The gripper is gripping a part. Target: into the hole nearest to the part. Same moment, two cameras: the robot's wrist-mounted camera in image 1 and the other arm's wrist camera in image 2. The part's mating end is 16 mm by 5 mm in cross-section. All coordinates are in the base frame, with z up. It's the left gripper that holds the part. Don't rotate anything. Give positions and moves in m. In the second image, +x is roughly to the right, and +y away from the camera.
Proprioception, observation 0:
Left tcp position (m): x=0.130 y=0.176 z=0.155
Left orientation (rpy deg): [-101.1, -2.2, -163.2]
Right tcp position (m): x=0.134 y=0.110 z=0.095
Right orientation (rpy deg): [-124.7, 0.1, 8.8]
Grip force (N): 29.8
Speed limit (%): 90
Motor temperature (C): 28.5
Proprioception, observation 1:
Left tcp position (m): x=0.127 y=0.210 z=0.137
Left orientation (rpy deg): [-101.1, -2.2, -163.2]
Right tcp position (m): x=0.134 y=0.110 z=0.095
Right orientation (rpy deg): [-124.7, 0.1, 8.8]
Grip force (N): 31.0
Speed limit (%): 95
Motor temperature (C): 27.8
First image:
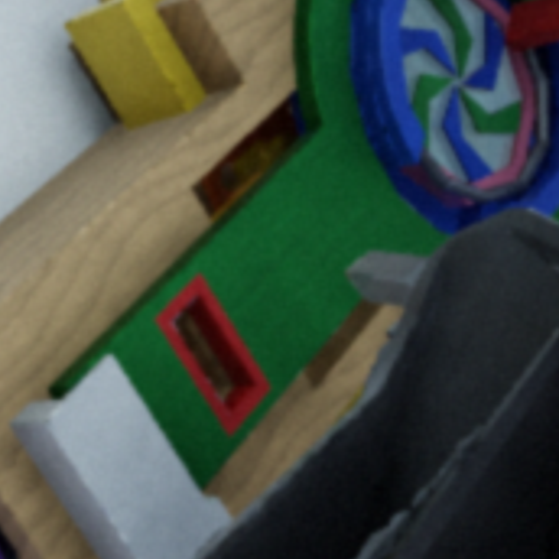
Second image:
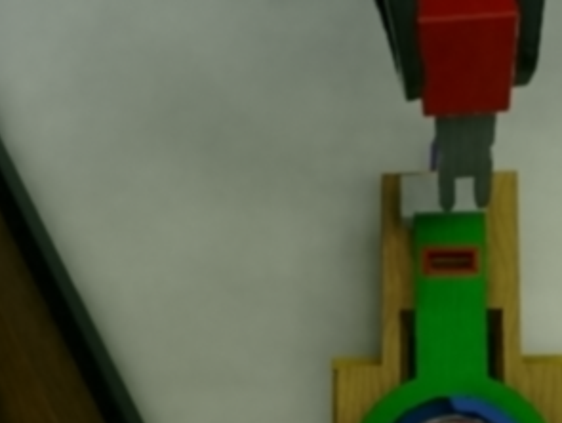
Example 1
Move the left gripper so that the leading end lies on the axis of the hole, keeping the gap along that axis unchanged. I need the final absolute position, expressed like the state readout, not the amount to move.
x=0.122 y=0.210 z=0.137
